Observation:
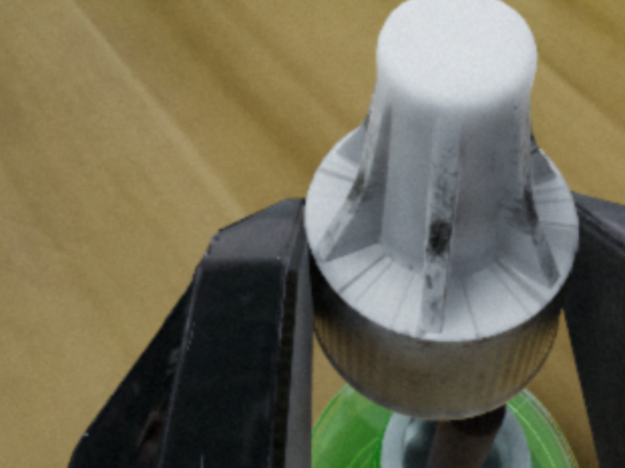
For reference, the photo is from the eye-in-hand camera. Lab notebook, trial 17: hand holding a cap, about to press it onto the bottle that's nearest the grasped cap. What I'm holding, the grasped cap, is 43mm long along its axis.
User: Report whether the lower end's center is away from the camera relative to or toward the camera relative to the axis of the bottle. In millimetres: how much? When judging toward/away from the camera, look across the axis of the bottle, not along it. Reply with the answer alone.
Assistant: away, 8 mm
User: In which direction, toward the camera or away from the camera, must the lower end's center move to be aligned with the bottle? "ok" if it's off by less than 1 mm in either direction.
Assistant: toward
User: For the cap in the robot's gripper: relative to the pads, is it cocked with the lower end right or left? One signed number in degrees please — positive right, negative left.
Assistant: 0
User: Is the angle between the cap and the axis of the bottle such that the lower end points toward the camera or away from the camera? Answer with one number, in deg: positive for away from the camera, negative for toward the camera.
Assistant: -6
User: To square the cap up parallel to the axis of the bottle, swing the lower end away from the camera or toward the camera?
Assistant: away
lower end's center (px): x=432, y=294
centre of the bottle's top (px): x=475, y=403
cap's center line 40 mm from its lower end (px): x=455, y=59
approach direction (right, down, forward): [0.00, 0.64, 0.77]
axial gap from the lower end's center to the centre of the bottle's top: 7 mm
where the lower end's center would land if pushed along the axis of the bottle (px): x=428, y=316
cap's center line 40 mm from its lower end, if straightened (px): x=468, y=102
